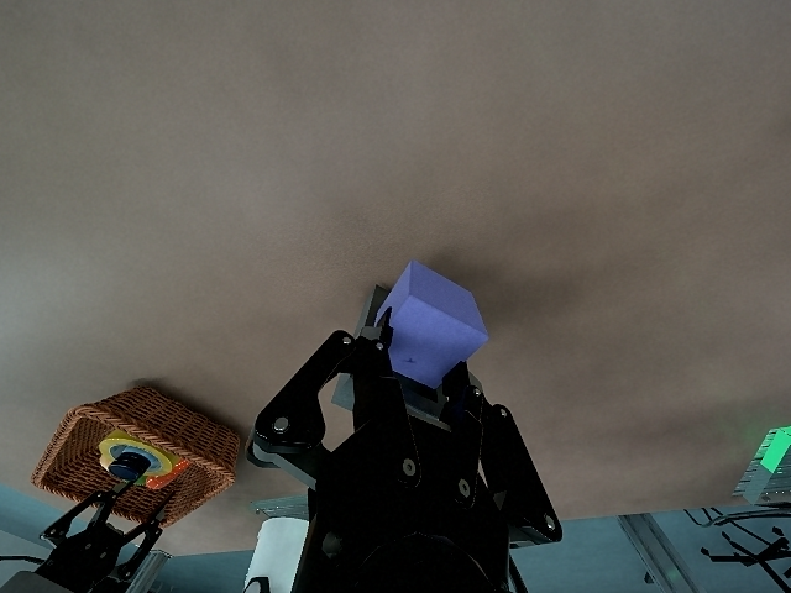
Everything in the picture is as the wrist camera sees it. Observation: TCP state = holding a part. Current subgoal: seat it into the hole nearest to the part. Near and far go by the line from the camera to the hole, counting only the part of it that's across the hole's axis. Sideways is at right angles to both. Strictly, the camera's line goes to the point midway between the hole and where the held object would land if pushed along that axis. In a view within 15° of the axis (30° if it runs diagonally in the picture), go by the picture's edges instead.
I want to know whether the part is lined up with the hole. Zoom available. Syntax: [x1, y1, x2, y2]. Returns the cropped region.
[280, 220, 490, 430]
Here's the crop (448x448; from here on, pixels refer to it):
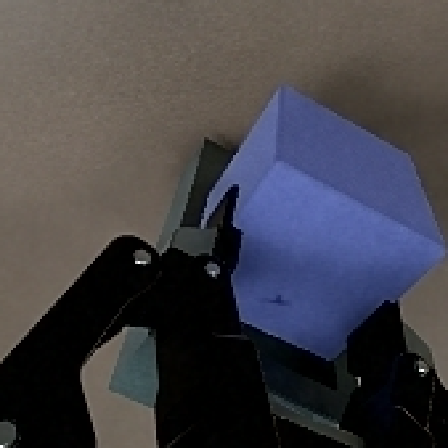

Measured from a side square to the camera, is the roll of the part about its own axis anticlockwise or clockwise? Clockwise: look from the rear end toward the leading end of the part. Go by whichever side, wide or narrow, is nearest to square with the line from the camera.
Anticlockwise

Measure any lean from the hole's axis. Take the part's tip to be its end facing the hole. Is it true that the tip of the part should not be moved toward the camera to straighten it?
No

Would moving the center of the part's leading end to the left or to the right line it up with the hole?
Right

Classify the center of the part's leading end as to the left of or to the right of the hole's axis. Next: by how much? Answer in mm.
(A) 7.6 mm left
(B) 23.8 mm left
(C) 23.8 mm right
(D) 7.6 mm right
A

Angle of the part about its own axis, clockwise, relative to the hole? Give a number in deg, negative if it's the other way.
0
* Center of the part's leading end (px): [263, 272]
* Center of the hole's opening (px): [267, 297]
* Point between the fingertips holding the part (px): [299, 233]
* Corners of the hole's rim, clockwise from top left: [209, 219], [323, 280], [338, 392], [189, 320]
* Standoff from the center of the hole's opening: 7.2 mm
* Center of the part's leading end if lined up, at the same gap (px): [277, 285]
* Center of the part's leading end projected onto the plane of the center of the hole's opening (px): [253, 283]
